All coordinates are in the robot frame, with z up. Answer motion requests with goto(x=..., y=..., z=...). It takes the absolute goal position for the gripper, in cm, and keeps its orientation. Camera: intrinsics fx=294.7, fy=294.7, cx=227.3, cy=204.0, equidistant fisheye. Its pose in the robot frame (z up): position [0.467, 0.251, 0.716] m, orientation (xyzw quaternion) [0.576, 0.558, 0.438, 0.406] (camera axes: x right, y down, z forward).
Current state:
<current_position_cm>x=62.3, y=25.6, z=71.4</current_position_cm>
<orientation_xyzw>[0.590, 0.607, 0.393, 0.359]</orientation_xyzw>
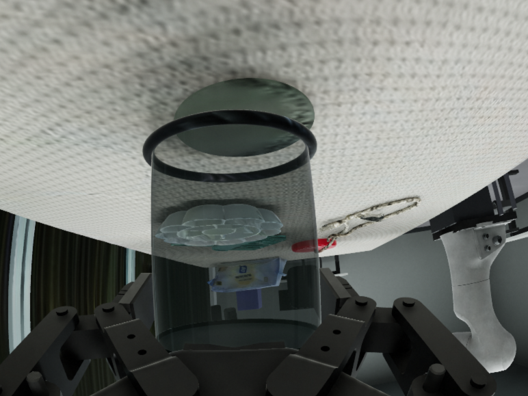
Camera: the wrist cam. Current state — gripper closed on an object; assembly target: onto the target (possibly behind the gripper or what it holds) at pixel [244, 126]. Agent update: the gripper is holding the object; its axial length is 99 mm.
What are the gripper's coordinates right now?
x=62.3, y=25.6, z=71.4

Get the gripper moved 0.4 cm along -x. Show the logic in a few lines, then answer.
Now at x=62.3, y=25.6, z=71.4
Move by x=-0.4, y=0.0, z=0.0
x: 62.3 - 0.4 = 61.9
y: 25.6 + 0.0 = 25.6
z: 71.4 + 0.0 = 71.4
So: goto(x=61.9, y=25.6, z=71.4)

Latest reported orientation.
[0.590, 0.607, 0.393, 0.359]
